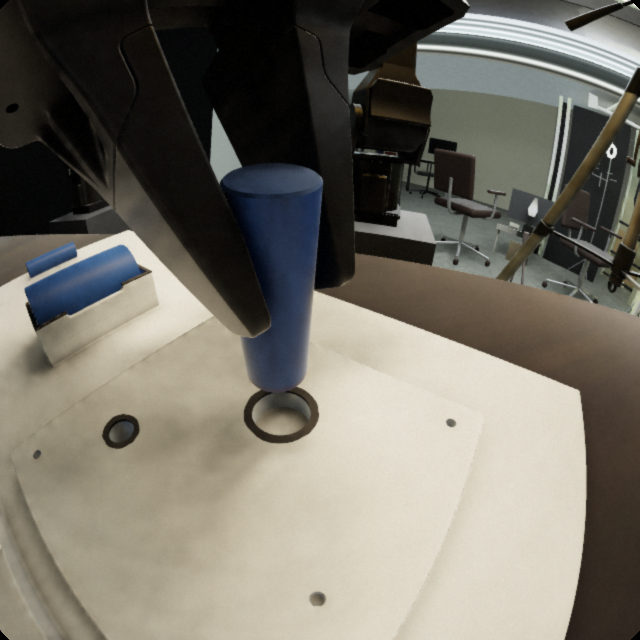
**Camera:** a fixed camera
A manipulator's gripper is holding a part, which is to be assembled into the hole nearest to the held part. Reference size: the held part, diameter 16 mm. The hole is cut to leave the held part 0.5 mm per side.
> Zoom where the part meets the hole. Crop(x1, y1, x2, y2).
crop(140, 70, 530, 460)
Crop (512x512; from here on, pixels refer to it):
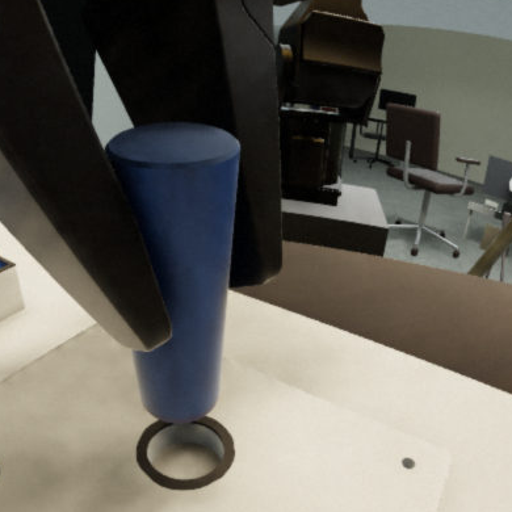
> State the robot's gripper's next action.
Tilt the part's upper end 12 degrees away from the camera, pivoting on its bottom. Shift the part 2 mm towards the camera. Then slide it straight in.
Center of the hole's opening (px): [185, 448]
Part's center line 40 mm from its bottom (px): [172, 205]
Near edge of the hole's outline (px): [187, 479]
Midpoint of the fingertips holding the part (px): [208, 306]
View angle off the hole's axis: 40 degrees
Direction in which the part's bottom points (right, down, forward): [-0.08, 0.70, 0.71]
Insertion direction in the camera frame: [-0.04, 0.83, 0.55]
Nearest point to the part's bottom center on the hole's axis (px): [182, 396]
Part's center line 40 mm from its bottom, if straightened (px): [172, 184]
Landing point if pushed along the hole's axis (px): [182, 442]
